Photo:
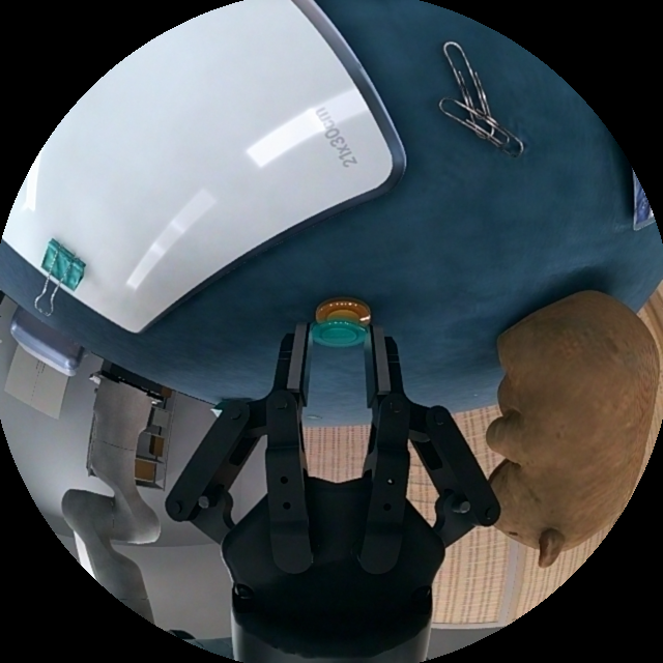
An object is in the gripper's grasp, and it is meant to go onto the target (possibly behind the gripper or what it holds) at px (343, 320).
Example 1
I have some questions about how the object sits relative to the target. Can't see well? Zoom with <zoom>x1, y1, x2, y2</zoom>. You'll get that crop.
<zoom>260, 260, 370, 370</zoom>
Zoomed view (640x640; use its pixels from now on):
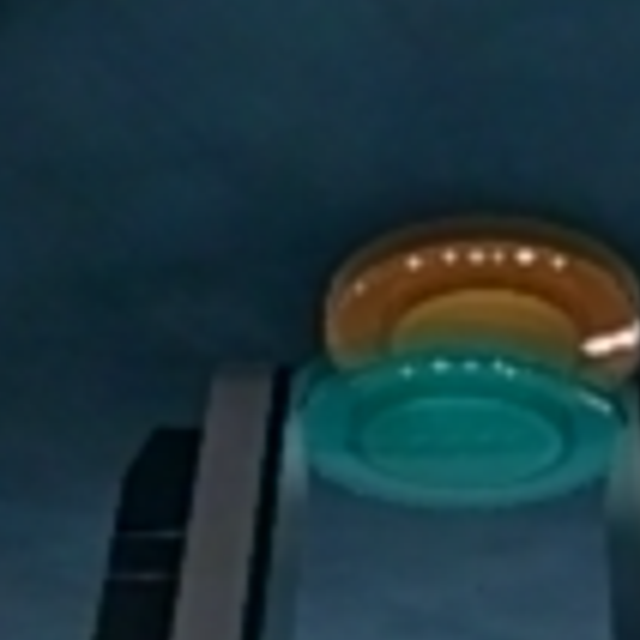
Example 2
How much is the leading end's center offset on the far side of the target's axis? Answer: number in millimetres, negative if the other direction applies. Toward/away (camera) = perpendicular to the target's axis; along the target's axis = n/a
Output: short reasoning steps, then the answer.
Leading end at (462, 391), target at (484, 354)
Gap along the axis ≈ 5.2 mm
Pushed straight on, it lands at (462, 343)
Its miss has a component of 11.2 px to the near side
Scale that way ≈ 5.76 px/mm
Offset = 11.2 / 5.76 = 1.9 mm
Answer: -1.9
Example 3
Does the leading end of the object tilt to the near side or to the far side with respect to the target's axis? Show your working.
If it were straight, the object would be seen about 59° from end-on
It's seen about 62° from end-on
Its back end leans 62 - 59 = 3° to the far side, so its leading end points to the near side
Answer: Near side
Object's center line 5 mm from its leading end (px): (460, 440)
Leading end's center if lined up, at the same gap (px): (484, 402)
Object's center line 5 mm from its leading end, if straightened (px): (461, 438)
